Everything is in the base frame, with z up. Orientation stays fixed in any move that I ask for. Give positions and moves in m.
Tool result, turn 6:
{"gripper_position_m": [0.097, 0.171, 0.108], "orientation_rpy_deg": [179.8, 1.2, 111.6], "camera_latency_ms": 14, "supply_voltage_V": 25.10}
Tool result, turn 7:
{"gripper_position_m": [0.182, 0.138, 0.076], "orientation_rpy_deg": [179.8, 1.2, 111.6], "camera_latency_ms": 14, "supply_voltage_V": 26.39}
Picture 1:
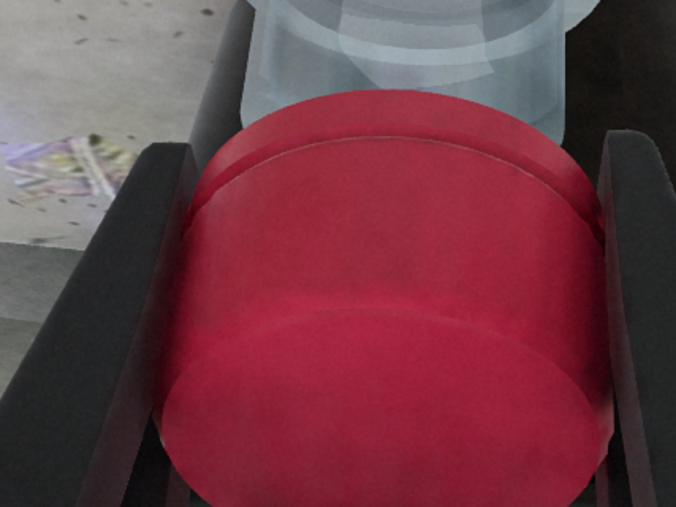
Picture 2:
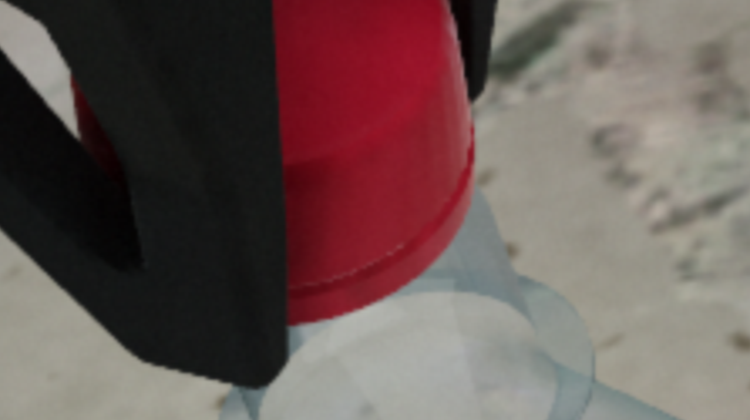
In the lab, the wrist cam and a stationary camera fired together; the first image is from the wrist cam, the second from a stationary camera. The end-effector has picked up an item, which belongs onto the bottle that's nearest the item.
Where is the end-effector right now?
[0.182, 0.138, 0.076]
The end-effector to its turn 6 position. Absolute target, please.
[0.097, 0.171, 0.108]
